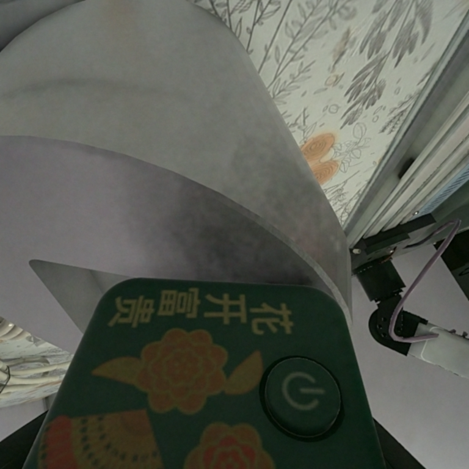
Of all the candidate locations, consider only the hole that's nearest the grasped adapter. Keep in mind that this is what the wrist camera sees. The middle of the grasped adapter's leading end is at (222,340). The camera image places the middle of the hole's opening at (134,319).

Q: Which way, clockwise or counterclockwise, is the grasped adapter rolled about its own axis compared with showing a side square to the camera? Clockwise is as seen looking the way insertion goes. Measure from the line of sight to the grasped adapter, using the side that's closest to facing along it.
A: counterclockwise
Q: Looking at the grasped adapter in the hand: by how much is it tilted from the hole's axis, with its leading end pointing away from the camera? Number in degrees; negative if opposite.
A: 12.4
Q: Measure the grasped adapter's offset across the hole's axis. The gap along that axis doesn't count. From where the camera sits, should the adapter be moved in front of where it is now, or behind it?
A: behind
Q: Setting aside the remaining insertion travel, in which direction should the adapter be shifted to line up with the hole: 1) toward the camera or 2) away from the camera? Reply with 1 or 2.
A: 2
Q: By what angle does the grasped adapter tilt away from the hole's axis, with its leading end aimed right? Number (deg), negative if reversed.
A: -6.0
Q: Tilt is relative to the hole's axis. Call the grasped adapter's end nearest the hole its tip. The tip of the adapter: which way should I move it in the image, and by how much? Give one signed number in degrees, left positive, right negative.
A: -6.0°
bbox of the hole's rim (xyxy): [22, 256, 215, 365]
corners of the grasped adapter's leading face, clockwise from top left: (124,272), (323,281), (292,389), (151,382)
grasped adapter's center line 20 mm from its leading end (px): (217,410)
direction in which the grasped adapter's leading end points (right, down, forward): [0.04, -0.63, 0.78]
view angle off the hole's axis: 68.5°
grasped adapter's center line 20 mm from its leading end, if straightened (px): (205,413)
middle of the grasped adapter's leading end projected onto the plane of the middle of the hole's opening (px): (228,315)
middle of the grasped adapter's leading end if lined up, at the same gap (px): (124,340)
